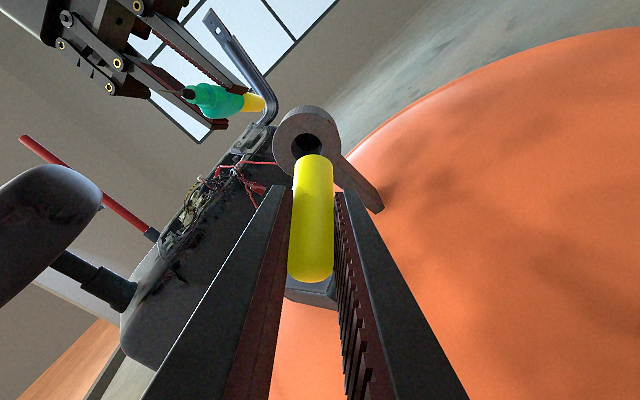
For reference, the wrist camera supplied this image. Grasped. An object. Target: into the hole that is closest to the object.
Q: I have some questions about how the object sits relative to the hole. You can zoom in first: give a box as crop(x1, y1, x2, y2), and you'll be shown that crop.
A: crop(140, 100, 410, 370)
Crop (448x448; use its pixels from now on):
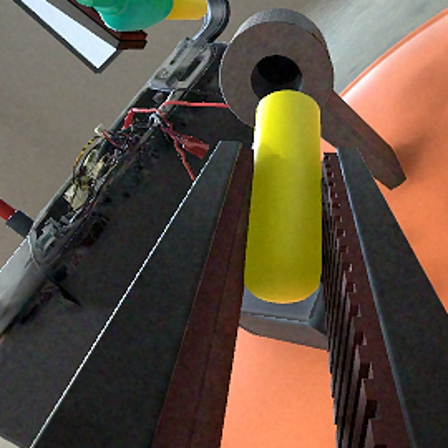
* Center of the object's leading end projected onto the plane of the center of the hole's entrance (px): (290, 69)
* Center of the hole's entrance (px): (276, 80)
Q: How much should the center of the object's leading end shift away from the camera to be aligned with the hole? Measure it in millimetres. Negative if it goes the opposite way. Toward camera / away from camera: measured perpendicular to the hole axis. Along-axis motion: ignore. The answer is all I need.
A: +4
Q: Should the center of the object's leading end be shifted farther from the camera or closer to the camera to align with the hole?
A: Farther
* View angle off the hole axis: 17.0 deg
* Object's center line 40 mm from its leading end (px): (283, 251)
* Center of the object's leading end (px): (288, 112)
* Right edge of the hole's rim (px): (302, 83)
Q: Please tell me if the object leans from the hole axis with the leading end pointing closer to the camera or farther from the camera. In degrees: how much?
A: Closer, 23.5 deg
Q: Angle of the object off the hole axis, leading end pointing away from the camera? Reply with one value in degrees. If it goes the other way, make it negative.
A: -23.5
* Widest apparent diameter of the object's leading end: 63 px
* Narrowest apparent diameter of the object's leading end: 45 px
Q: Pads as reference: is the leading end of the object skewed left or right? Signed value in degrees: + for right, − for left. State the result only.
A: 0.0
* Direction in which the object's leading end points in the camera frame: [0.01, -0.78, 0.62]
